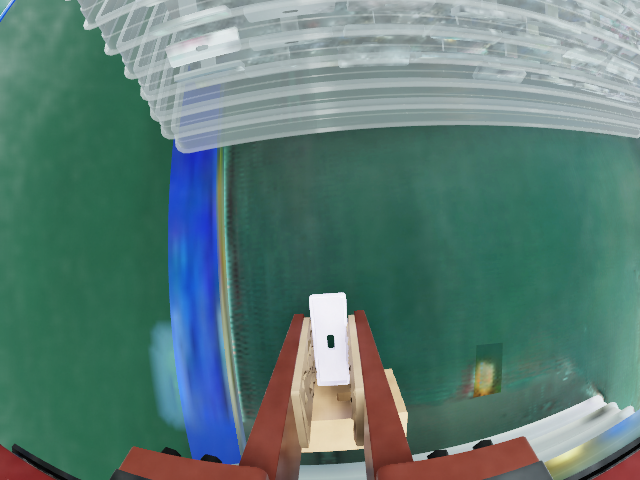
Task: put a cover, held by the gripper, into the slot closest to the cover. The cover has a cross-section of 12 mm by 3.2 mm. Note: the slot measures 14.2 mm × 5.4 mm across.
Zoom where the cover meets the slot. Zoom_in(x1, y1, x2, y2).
zoom_in(250, 250, 440, 440)
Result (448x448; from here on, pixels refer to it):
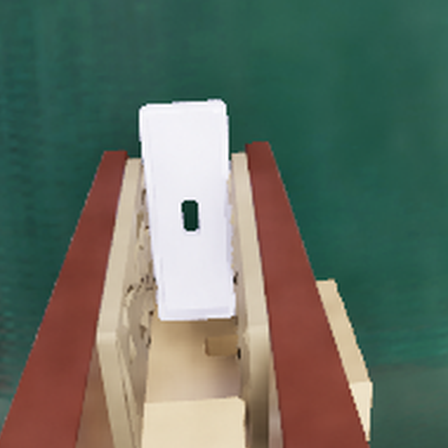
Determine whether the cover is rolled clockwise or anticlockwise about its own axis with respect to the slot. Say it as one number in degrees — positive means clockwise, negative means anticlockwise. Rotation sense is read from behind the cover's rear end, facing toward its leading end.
+1
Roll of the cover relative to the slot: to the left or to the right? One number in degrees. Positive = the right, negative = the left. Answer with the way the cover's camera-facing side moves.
-1
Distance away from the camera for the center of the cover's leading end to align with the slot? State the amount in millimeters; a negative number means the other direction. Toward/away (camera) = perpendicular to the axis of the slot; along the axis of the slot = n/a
+0.3
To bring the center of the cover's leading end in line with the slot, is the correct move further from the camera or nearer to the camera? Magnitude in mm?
Further, 0.3 mm
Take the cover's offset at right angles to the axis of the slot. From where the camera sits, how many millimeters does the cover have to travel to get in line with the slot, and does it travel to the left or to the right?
7.7 mm, to the right
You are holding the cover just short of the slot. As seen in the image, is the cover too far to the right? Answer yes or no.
No
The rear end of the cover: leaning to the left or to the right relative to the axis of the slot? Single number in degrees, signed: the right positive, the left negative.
+1
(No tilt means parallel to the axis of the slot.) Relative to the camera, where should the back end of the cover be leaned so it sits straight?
Away from the camera
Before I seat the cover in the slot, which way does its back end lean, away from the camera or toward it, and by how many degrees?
Toward the camera, by 3 degrees.
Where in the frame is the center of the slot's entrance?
(248, 343)
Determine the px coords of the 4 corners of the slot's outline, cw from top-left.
(204, 337), (290, 329), (294, 348), (205, 356)
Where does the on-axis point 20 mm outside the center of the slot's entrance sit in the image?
(242, 239)
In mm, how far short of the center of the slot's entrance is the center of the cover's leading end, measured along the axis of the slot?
7.0 mm
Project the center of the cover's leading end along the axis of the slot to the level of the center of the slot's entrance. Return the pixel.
(200, 348)
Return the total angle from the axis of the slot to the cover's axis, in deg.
3°
